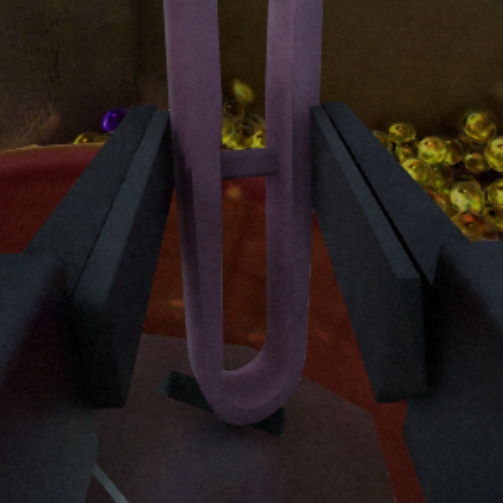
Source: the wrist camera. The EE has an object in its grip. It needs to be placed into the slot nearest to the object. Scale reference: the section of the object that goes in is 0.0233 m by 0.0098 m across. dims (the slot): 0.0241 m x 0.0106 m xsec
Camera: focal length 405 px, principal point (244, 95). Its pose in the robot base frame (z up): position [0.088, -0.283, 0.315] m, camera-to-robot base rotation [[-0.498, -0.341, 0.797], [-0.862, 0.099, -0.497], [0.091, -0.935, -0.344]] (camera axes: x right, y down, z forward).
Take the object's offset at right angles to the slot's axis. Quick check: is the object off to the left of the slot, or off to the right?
It's off to the right.

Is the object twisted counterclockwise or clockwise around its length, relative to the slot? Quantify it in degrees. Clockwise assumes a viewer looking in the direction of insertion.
counterclockwise, 35.7°

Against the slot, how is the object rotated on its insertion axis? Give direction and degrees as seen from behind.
Anticlockwise 35.7°

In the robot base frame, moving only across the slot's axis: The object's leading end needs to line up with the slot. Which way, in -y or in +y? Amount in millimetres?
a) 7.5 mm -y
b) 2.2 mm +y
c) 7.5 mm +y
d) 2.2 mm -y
b

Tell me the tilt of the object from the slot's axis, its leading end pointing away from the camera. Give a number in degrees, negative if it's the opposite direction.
+16.2

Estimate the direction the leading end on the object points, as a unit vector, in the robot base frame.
[-0.34, 0.09, -0.94]

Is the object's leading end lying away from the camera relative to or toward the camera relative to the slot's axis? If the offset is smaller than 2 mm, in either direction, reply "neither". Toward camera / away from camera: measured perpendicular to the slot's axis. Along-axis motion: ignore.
toward

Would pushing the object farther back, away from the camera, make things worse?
No

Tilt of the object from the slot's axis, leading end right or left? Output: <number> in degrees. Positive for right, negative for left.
+11.7

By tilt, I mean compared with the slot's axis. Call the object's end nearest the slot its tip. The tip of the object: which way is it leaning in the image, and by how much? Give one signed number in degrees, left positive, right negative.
-11.7°

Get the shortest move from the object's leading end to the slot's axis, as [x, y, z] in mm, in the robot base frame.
[4.8, 2.2, -1.3]

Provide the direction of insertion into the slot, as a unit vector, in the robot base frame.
[-0.41, 0.41, -0.82]

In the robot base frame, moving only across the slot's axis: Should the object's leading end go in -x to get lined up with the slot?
no

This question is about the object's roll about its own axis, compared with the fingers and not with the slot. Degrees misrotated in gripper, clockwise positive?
-22.3°

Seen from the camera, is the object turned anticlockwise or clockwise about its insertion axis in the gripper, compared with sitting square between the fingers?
Anticlockwise

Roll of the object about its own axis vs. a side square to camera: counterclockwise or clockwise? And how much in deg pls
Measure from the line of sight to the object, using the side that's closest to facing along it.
counterclockwise, 24.4°

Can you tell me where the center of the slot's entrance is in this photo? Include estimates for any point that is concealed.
(221, 400)

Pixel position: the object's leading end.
(247, 403)

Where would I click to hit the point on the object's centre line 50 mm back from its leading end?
(245, 126)

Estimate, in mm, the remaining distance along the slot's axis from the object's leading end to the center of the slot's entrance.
1.8 mm

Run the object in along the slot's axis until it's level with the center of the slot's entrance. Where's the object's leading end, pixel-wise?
(245, 415)

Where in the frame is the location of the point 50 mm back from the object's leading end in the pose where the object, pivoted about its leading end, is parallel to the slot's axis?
(299, 134)
